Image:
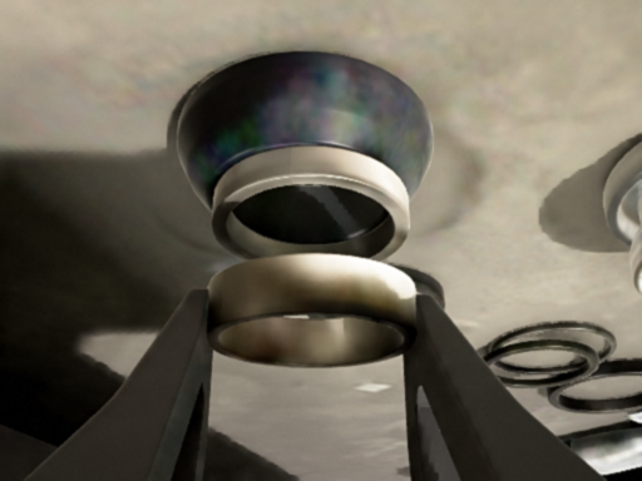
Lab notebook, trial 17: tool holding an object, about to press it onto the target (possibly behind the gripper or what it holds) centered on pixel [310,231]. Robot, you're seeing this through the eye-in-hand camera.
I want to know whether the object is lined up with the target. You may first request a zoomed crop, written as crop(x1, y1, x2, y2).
crop(130, 0, 500, 370)
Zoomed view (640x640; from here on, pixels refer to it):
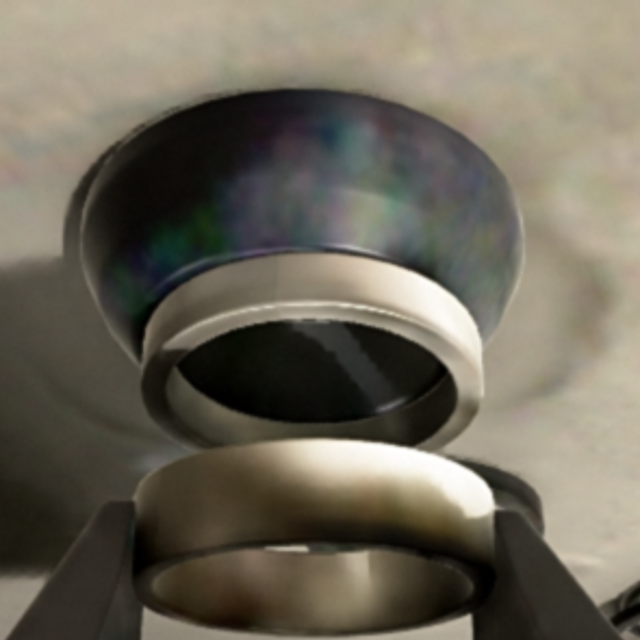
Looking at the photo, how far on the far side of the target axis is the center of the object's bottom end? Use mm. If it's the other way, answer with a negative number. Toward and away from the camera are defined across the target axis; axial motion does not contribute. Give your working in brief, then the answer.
Leading end at (313, 504), target at (311, 401)
Gap along the axis ≈ 13.2 mm
Pushed straight on, it lands at (315, 387)
Its miss has a component of 14.2 px to the near side
Scale that way ≈ 5.08 px/mm
Offset = 14.2 / 5.08 = 2.8 mm
Answer: -2.8
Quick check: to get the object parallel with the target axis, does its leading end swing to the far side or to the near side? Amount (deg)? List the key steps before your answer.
If it were straight, the object would be seen about 64° from end-on
It's seen about 71° from end-on
Its back end leans 71 - 64 = 7° to the far side, so its leading end points to the near side
Answer: 7° to the far side
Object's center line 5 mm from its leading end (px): (313, 554)
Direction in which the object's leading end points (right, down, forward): [0.00, -0.92, 0.39]
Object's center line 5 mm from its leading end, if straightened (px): (312, 552)
